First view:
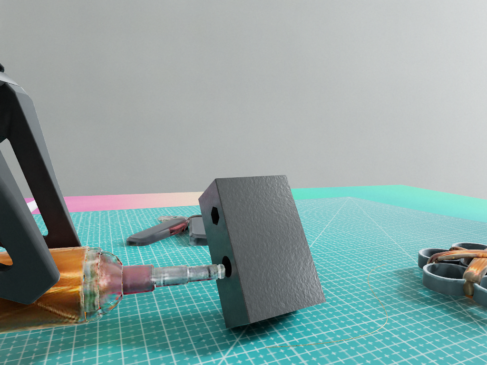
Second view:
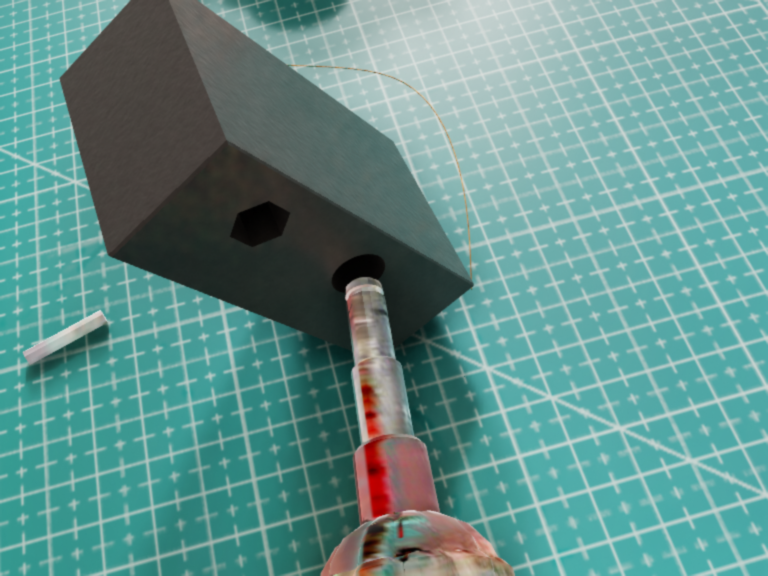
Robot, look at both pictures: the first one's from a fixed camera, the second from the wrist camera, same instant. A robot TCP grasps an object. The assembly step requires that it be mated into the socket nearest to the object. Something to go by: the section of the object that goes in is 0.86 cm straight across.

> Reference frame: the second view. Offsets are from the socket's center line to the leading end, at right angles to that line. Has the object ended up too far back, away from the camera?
Yes
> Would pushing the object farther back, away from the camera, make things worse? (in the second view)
Yes
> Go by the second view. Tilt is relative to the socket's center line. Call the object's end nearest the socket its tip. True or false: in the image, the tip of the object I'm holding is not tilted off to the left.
True
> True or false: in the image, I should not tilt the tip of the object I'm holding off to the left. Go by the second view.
False
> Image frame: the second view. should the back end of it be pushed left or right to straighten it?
right
